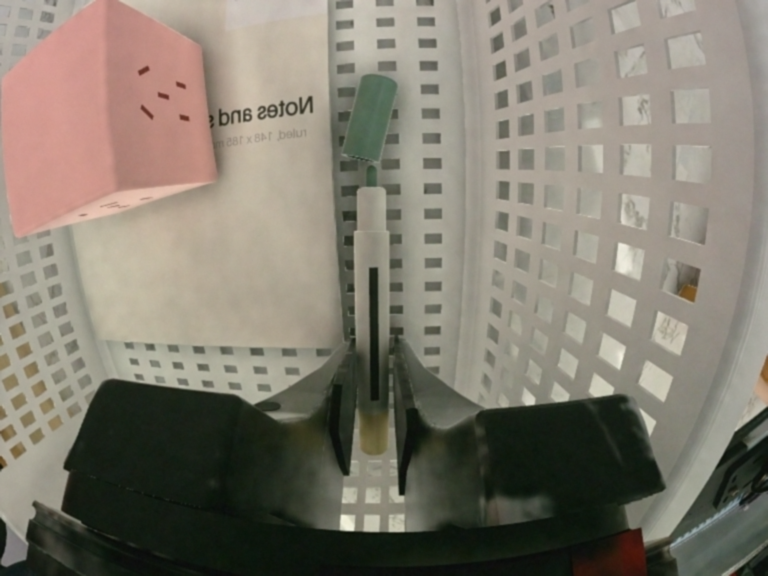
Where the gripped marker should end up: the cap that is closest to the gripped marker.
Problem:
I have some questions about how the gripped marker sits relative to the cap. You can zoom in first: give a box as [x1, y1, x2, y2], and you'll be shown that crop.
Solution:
[300, 130, 430, 260]
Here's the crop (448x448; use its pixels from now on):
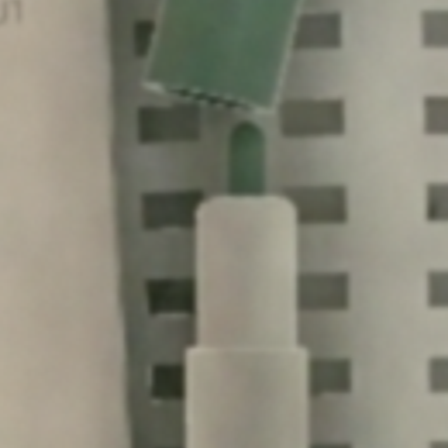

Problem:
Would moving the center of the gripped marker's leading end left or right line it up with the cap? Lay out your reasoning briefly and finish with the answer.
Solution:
Leading end at (246, 122), cap at (208, 98)
Gap along the axis ≈ 1.6 mm
Pushed straight in, it lands at (250, 106)
Its miss has a component of 42.8 px right
Scale that way ≈ 9.89 px/mm
Offset = 42.8 / 9.89 = 4.3 mm
Final answer: left

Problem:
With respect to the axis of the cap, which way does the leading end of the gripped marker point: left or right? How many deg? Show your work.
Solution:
Leading end at (246, 122)
30 mm back along its center line: (247, 416)
If it were straight, that would be at (181, 406)
The difference has a component of 65.1 px right
At about 9.73 px/mm, that's 65.1 / 9.73 = 6.7 mm
Its rear end leans asin(6.7 / 30) = 13° that way, so its leading end points left
Final answer: left, 13°
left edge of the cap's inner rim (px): (158, 87)
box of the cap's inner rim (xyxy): [159, 86, 257, 109]
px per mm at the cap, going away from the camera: 0.8
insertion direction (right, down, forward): [0.23, -0.94, -0.26]
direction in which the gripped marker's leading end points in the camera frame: [0.00, -0.98, -0.19]
